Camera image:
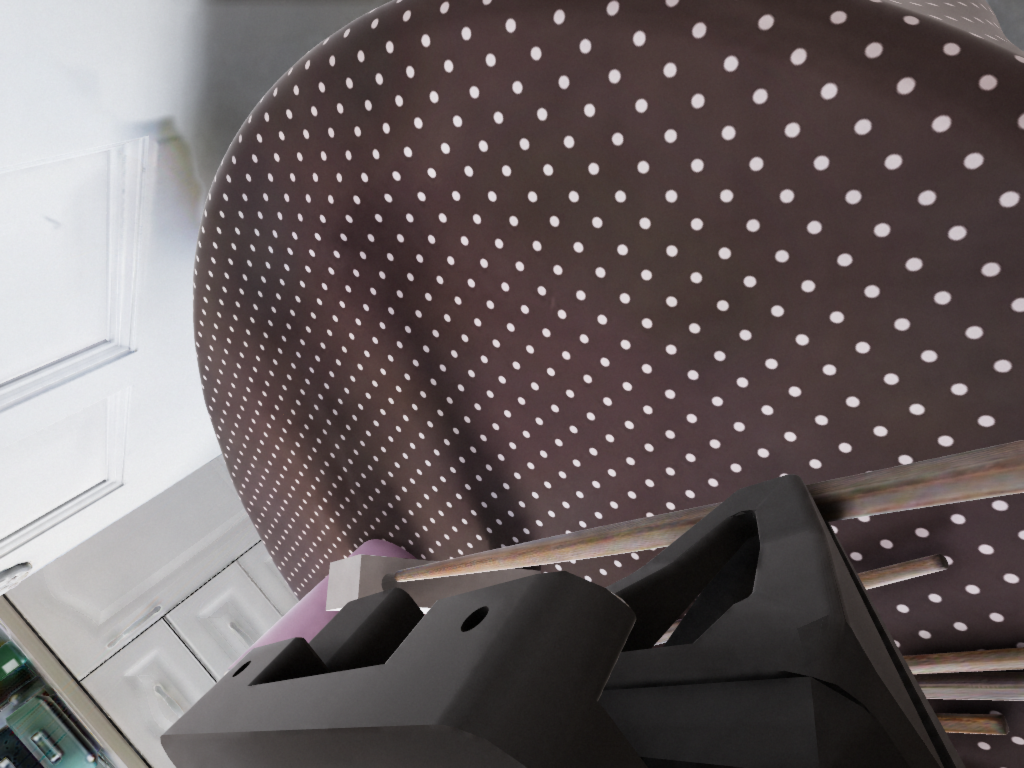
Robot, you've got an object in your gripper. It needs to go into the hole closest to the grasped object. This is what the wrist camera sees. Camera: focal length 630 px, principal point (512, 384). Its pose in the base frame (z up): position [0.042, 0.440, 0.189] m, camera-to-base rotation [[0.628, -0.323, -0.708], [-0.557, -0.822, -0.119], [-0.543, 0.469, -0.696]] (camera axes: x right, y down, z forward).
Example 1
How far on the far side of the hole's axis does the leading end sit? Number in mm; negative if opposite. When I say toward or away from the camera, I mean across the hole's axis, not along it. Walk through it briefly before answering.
Leading end at (398, 576), hole at (391, 583)
Gap along the axis ≈ 3.9 mm
Pushed straight in, it lands at (394, 577)
Its miss has a component of 4.1 px to the far side
Scale that way ≈ 2.08 px/mm
Offset = 4.1 / 2.08 = 2.0 mm
Final answer: +2.0
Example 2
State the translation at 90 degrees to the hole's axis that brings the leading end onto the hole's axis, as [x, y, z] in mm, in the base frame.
[0.0, -1.1, 2.9]
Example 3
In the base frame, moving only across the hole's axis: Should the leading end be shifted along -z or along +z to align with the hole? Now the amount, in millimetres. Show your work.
Move toward the bottom of the picture ≈ 2.4 mm, along [0.00, -0.86, 0.52]
Move to the far side ≈ -1.9 mm, along [0.00, -0.52, -0.86]
z: 2.4 × 0.52 + -1.9 × -0.86 = 2.9 mm
Final answer: 2.9 mm +z
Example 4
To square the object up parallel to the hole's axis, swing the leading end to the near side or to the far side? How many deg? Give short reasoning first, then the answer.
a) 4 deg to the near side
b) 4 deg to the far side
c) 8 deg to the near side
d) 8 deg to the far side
If it were straight, the object would be seen about 30° from end-on
It's seen about 26° from end-on
Its tail end leans 30 - 26 = 4° to the near side, so its leading end points to the far side
Final answer: a
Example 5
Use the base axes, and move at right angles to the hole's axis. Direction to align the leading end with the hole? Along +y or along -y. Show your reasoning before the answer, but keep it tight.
Move toward the bottom of the picture ≈ 2.4 mm, along [0.00, -0.86, 0.52]
Move to the far side ≈ -1.9 mm, along [0.00, -0.52, -0.86]
y: 2.4 × -0.86 + -1.9 × -0.52 = -1.1 mm
Final answer: -y
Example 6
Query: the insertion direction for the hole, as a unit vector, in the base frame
[-1.00, 0.00, 0.00]
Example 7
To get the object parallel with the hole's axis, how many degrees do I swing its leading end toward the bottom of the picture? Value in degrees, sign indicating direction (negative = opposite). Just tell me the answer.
+1
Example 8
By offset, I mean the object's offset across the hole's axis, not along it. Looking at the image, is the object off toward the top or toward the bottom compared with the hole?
It's off toward the top of the image.
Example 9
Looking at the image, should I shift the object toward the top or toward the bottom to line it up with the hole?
Shift it toward the bottom of the image.
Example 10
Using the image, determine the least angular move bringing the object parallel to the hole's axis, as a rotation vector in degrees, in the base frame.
[0, 4, -1]
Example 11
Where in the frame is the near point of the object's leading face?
(393, 577)
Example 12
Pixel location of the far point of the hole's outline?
(400, 581)
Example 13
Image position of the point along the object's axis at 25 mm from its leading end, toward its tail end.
(426, 571)
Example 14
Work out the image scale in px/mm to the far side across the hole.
2.1
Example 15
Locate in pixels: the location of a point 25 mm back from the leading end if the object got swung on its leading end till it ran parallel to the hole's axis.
(430, 569)
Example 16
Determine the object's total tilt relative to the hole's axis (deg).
4
